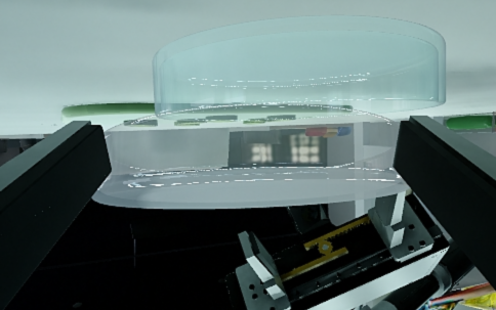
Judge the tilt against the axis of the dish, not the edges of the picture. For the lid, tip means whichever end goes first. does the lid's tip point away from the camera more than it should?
yes
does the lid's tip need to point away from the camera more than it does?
no
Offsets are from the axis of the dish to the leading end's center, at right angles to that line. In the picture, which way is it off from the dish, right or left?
left
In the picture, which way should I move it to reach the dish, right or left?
right
